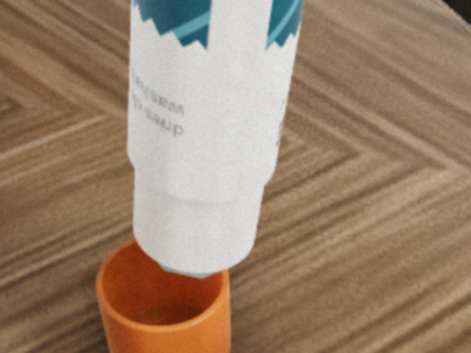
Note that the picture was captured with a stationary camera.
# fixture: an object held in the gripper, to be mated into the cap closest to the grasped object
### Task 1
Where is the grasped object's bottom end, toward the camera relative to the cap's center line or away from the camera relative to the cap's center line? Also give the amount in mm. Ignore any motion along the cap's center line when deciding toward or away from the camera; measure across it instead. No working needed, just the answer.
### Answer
away, 2 mm

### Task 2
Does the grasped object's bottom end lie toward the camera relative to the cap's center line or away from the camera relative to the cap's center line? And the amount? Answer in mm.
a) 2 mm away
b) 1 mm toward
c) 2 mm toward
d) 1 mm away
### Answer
a

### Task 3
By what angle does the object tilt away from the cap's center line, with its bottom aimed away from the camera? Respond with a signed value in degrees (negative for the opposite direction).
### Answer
-2
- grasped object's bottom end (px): (193, 243)
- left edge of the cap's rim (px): (101, 285)
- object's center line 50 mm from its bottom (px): (216, 21)
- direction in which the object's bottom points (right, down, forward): [-0.23, 0.64, 0.73]
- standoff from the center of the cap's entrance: 8 mm
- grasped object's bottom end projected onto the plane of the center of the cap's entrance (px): (195, 269)
